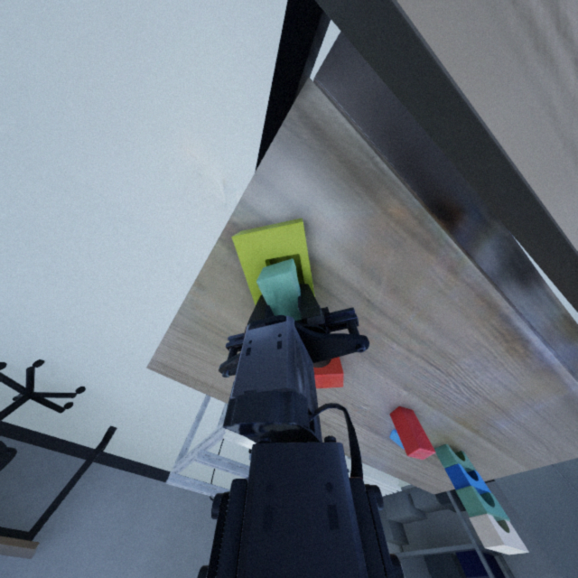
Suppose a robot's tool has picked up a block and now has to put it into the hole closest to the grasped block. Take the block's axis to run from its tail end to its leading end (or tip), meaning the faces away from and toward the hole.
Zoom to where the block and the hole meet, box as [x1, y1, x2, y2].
[220, 240, 330, 350]
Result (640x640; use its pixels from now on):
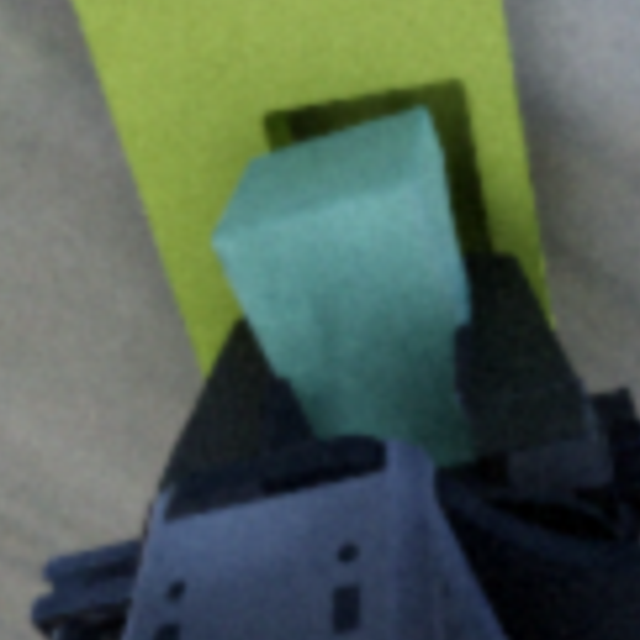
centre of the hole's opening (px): (401, 277)
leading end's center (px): (401, 295)
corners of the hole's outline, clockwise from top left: (259, 114), (462, 76), (524, 418), (351, 442)
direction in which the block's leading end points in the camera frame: [0.06, -0.48, 0.87]
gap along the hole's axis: 3 mm
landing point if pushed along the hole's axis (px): (402, 287)
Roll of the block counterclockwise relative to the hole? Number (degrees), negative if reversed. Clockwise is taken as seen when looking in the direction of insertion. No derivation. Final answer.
8
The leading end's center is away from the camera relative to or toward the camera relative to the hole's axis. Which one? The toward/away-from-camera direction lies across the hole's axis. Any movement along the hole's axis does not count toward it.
away
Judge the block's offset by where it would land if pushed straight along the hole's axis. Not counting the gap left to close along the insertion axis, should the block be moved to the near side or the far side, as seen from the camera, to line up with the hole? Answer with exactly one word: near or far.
near
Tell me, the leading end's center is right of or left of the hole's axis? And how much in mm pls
0 mm
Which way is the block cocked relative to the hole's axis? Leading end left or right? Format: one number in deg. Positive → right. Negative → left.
1
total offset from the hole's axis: 2 mm
